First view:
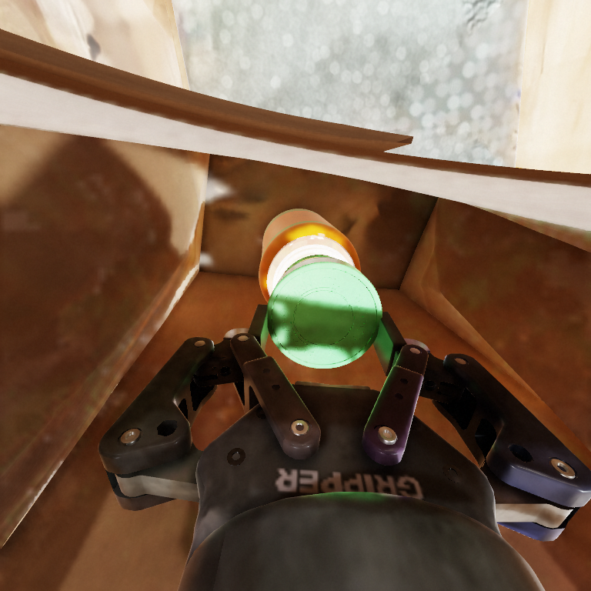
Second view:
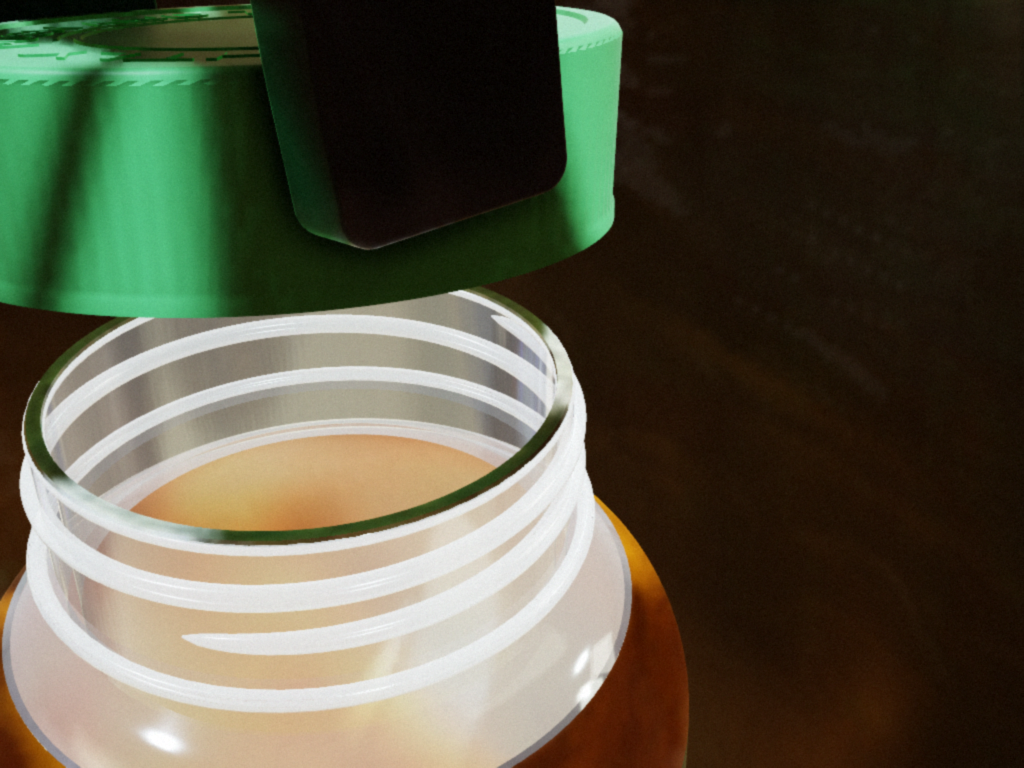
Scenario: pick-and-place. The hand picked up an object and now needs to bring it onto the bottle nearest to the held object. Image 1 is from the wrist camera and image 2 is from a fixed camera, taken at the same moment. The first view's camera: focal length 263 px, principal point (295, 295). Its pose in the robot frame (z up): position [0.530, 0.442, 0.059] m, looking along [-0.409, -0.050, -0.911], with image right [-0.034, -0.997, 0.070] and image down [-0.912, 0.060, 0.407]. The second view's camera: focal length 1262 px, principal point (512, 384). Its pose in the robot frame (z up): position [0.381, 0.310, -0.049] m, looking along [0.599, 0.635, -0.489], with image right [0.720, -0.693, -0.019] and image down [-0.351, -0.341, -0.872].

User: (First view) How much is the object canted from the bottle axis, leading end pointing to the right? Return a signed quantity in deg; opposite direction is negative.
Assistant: 4
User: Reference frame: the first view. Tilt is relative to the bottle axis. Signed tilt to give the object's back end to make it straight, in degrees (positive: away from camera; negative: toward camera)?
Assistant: +7°
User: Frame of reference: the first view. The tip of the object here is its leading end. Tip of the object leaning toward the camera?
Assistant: No
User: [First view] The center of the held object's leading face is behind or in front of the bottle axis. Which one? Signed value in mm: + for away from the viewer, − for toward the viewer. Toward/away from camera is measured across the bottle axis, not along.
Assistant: 0.8
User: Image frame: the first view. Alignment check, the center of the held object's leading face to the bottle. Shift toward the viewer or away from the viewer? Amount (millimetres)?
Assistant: 0.8 mm toward
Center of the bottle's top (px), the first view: (317, 295)
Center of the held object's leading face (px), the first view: (322, 307)
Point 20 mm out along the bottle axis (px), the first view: (321, 307)
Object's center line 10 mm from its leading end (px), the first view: (322, 313)
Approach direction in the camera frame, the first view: [-0.07, -0.41, 0.91]
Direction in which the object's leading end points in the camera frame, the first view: [0.04, -0.32, 0.95]
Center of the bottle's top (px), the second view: (306, 374)
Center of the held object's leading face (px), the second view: (284, 217)
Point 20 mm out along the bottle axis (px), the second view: (288, 207)
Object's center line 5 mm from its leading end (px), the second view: (280, 169)
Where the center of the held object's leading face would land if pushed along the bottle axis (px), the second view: (302, 377)
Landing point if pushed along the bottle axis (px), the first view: (317, 296)
